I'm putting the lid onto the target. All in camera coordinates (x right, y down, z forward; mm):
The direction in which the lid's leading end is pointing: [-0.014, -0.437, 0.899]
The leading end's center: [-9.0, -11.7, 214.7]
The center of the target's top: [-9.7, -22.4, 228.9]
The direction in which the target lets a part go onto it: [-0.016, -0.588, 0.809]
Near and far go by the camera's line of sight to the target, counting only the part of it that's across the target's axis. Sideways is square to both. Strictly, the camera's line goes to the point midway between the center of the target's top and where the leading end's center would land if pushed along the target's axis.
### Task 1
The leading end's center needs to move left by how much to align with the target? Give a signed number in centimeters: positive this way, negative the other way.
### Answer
0.0

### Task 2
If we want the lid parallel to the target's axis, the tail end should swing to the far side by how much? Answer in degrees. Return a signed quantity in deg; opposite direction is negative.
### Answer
+10

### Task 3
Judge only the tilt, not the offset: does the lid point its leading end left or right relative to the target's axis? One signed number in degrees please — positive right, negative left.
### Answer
+1
